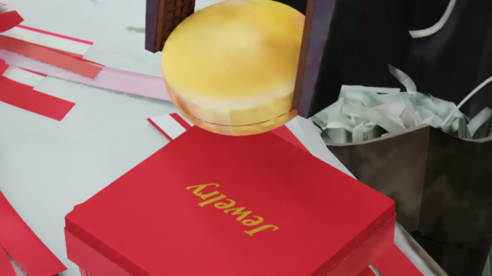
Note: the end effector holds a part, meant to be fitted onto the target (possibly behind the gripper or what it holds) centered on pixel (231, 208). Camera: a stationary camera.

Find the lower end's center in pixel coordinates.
[245, 82]
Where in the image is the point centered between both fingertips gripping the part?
[238, 84]
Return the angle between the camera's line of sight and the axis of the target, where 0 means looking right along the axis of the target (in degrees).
47
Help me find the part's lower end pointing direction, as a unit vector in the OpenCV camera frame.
[0.11, 0.70, 0.71]
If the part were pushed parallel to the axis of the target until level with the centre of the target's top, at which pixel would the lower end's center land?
[245, 158]
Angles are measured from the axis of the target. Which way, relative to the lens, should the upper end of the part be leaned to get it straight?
Away from the lens
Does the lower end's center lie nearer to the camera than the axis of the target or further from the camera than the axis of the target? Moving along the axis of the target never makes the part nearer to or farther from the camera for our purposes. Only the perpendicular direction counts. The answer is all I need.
further
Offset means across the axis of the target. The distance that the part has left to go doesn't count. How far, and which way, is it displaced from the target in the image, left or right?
6 mm right
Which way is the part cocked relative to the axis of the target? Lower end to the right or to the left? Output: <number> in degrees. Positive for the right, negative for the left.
6
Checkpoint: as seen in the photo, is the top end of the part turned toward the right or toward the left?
left
